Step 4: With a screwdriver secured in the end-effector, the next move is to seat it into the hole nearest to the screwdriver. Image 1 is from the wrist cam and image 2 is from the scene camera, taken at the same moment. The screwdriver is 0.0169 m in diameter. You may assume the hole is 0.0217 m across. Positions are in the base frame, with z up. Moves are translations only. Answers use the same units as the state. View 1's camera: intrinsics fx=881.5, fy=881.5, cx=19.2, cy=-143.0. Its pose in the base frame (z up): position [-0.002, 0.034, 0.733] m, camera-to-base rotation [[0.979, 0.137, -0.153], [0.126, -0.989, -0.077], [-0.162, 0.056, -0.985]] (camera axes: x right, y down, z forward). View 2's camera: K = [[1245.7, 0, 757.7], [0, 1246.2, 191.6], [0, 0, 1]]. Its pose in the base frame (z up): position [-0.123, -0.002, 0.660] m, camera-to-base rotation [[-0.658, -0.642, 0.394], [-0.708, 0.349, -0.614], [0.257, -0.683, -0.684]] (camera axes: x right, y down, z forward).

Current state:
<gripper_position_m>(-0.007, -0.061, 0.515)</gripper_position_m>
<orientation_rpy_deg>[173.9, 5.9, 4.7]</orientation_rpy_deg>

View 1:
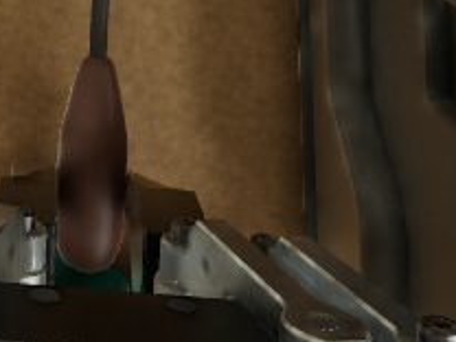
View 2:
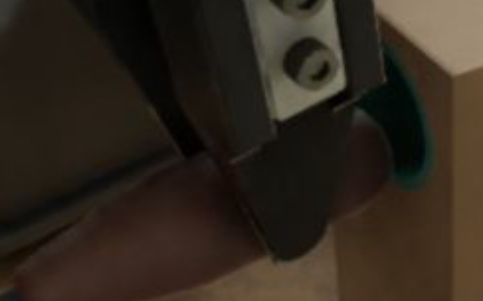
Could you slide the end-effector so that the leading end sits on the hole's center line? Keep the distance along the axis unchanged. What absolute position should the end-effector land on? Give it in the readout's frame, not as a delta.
(-0.007, -0.061, 0.521)
